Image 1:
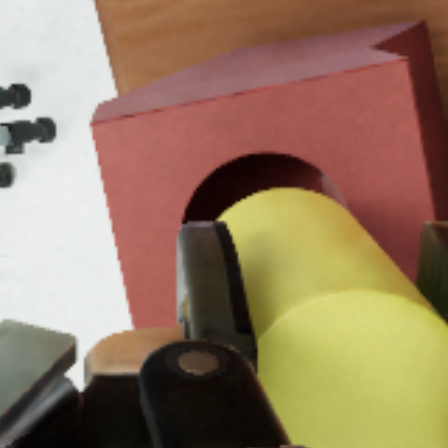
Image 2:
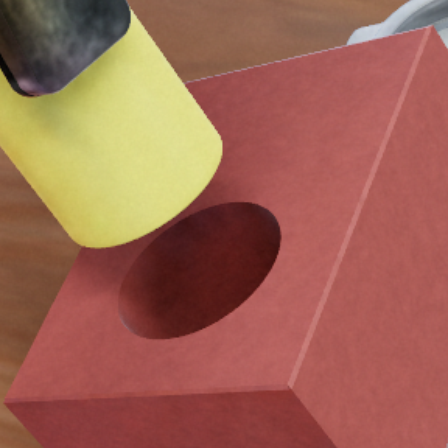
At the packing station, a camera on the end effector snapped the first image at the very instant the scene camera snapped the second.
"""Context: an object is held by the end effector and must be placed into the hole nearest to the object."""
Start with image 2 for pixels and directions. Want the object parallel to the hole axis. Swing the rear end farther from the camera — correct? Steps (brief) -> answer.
If it were straight, the object would be seen about 59° from end-on
It's seen about 62° from end-on
Its rear end leans 62 - 59 = 3° farther from the camera, so its leading end points closer to the camera
Final answer: No
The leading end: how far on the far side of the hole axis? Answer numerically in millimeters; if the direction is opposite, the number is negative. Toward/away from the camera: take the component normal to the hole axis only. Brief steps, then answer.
Image 2: leading end at [144, 186], hole at [196, 269]
Image 1: leading end at [284, 273], hole at [266, 236]
Let g be the gap along the axis, d the offset away from image 2's camera, and s the offset to the right in image 2
s ≈ 1.5 mm
In image 2 it looks 16.1 mm out along the axis: 0.83 g + 0.56 d = 16.1
In image 1 it looks 6.9 mm out along the axis: 0.22 g + 0.84 d + 0.49 s = 6.9
Solving: g = 17.5 mm, d = 2.7 mm
Final answer: 2.7
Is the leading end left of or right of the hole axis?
Right
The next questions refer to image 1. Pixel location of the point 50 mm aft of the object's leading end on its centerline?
[341, 380]
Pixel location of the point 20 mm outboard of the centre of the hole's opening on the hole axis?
[278, 260]
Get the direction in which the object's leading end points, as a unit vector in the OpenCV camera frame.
[0.05, -0.18, 0.98]
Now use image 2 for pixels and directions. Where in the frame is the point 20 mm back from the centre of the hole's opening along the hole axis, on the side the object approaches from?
[133, 188]
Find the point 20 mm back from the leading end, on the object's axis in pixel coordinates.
[78, 97]
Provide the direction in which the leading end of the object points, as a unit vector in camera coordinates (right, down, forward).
[0.60, 0.72, 0.35]
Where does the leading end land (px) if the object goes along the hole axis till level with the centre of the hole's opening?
[198, 256]
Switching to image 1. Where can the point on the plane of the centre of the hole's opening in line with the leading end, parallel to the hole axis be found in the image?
[273, 251]
